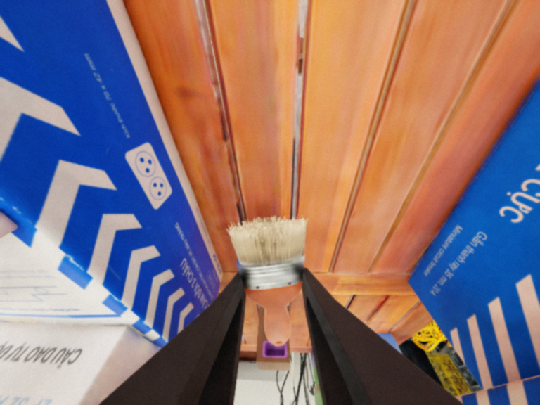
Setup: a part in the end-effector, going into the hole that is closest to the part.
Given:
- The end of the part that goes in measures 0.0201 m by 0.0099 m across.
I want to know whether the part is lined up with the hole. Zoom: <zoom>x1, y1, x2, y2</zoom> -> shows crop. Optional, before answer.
<zoom>230, 300, 330, 400</zoom>
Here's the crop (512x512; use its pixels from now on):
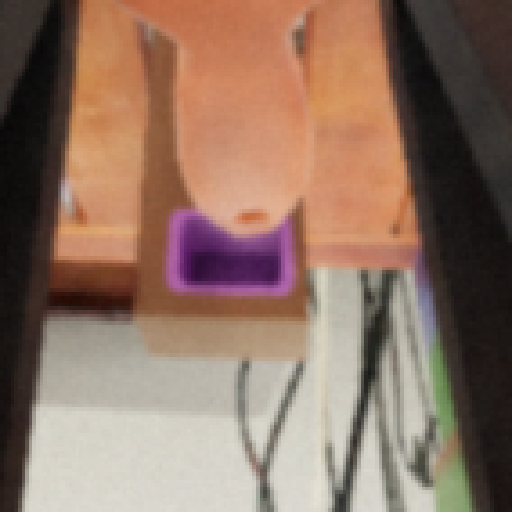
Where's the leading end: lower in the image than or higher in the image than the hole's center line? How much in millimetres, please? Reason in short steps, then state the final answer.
Leading end at x=251, y=214, hole at x=230, y=250
Gap along the axis ≈ 23.0 mm
Pushed straight in, it lands at x=254, y=249
Its miss has a component of 1.1 px up in the image
Scale that way ≈ 6.16 px/mm
Offset = 1.1 / 6.16 = 0.2 mm
Answer: Higher, 0.2 mm
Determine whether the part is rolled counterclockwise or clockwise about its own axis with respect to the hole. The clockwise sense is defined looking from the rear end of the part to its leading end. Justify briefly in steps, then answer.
Across its leading end, its midline runs from x=231, y=217 to x=270, y=211
Matched to the hole, that would run from x=231, y=213 to x=271, y=214
So it's rolled about 7° counterclockwise
Answer: Counterclockwise
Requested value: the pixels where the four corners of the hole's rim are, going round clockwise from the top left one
x=181, y=216, x=279, y=218, x=281, y=286, x=178, y=284
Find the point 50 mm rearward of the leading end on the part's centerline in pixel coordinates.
x=241, y=113
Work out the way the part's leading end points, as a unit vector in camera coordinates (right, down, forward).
[0.06, 0.81, 0.58]
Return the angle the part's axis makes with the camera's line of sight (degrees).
14°
